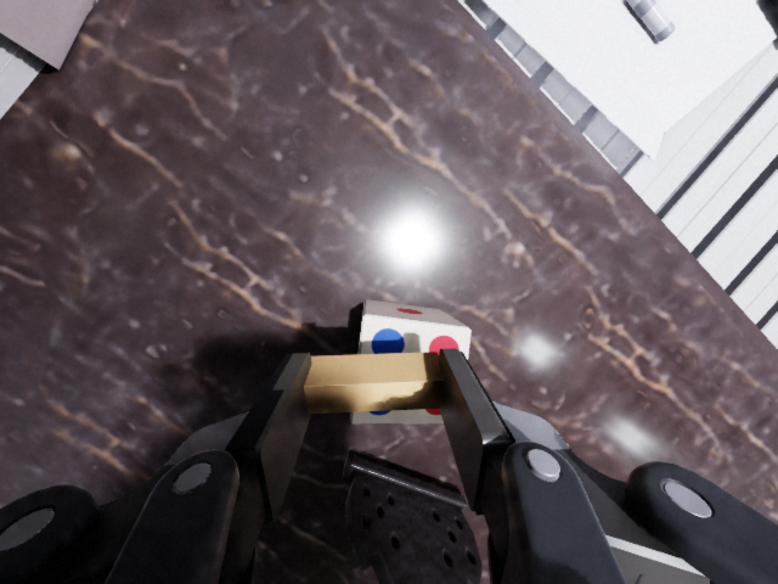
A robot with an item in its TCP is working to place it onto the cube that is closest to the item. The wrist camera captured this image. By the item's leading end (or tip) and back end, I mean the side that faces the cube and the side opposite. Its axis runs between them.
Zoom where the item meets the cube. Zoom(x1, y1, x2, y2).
zoom(190, 200, 570, 580)
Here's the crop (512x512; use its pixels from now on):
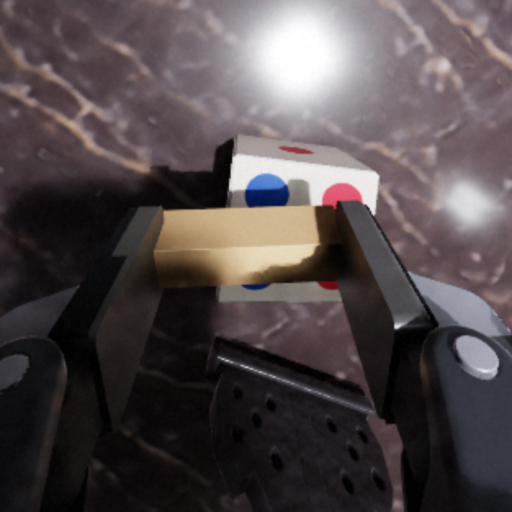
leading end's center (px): (248, 225)
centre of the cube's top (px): (298, 234)
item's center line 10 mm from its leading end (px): (249, 252)
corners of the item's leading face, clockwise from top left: (160, 210), (332, 204), (327, 239), (165, 246)
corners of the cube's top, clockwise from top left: (226, 156), (381, 165), (365, 306), (217, 303)
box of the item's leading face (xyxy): [160, 204, 332, 246]
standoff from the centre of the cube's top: 25.7 mm
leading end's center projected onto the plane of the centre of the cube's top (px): (246, 196)

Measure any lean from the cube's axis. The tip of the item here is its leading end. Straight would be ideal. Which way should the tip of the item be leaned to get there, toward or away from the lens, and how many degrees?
Away from the lens, 18°

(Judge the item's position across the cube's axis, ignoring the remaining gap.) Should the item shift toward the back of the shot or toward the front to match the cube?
Toward the back

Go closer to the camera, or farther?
Farther.

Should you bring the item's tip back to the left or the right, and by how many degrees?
The left, 4°

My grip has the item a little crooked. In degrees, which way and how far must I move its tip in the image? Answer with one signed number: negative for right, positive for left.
4°

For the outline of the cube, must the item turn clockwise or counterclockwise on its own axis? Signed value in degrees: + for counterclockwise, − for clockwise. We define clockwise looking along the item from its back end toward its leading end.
-5

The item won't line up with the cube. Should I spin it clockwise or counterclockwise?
Spin it 5° clockwise.
